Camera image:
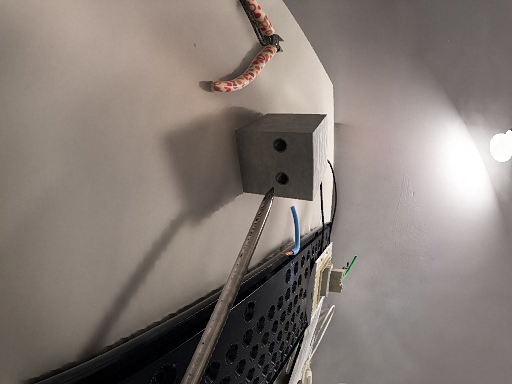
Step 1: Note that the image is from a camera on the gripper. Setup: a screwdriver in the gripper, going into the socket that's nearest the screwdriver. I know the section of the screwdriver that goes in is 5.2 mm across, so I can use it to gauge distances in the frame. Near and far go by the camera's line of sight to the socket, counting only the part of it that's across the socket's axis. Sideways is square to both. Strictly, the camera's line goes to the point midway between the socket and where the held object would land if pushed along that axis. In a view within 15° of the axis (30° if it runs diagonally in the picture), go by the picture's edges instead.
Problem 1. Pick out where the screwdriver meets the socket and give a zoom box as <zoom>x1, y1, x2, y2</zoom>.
<zoom>230, 140, 330, 240</zoom>
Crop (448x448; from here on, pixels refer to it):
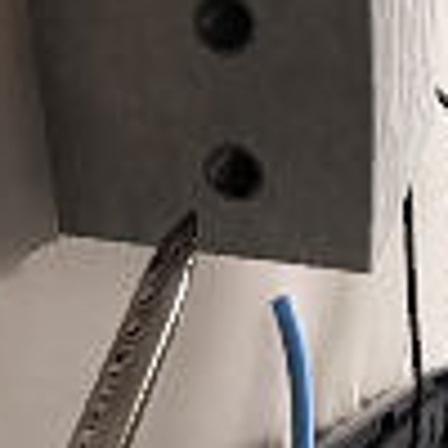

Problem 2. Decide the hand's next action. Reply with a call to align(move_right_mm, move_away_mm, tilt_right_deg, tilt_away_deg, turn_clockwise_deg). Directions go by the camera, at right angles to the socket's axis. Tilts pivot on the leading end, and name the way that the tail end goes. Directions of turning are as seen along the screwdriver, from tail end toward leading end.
align(0.7, 0.7, -11, -9, 0)

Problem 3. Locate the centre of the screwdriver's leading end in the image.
[193, 215]

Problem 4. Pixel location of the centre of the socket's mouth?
[234, 173]

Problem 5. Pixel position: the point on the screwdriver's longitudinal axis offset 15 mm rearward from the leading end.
[152, 317]

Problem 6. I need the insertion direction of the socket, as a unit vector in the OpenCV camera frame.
[0.41, -0.47, 0.78]

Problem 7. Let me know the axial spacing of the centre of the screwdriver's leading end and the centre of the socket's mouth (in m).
0.0127

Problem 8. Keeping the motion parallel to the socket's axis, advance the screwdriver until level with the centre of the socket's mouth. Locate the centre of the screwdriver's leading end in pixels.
[231, 165]
